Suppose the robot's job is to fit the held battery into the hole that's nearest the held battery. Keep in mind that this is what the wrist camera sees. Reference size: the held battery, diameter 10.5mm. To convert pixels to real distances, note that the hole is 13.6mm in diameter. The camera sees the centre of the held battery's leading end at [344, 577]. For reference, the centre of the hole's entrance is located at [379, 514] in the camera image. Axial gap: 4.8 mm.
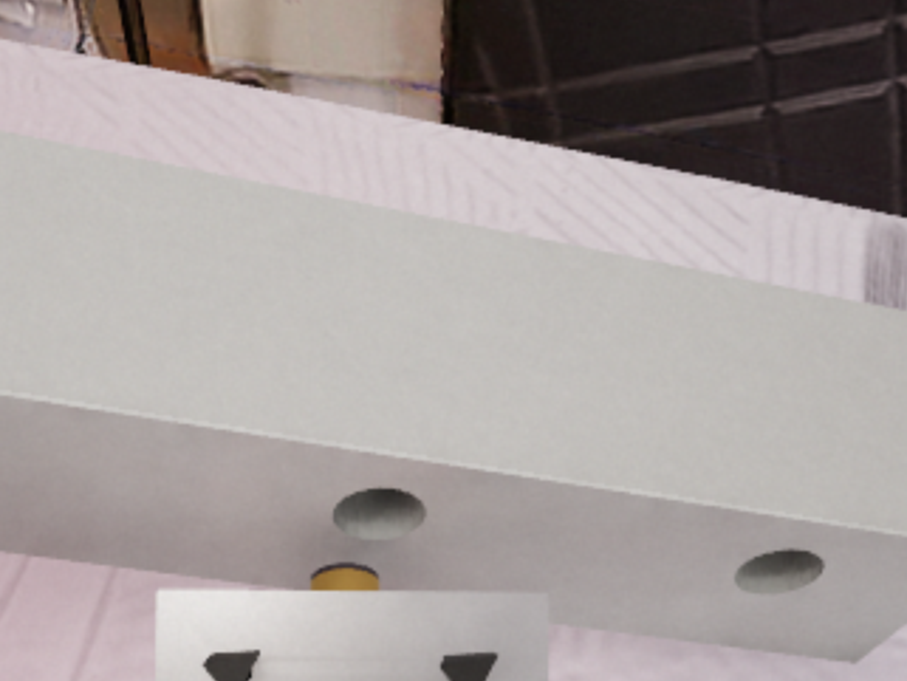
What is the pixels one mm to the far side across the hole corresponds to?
3.8
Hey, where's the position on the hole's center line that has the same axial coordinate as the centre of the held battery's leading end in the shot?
[380, 542]
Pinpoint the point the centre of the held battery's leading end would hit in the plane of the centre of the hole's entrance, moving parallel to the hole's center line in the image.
[344, 550]
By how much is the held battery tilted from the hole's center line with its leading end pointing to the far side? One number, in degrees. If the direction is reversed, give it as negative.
-3
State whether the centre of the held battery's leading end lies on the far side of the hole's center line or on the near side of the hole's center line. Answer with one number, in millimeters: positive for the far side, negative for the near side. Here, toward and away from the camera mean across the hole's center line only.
10
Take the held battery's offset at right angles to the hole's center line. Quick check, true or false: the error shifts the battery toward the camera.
False
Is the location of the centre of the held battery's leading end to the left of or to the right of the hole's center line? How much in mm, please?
left, 5 mm
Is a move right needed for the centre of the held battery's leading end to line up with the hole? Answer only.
yes
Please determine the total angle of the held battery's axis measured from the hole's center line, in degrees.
3 degrees
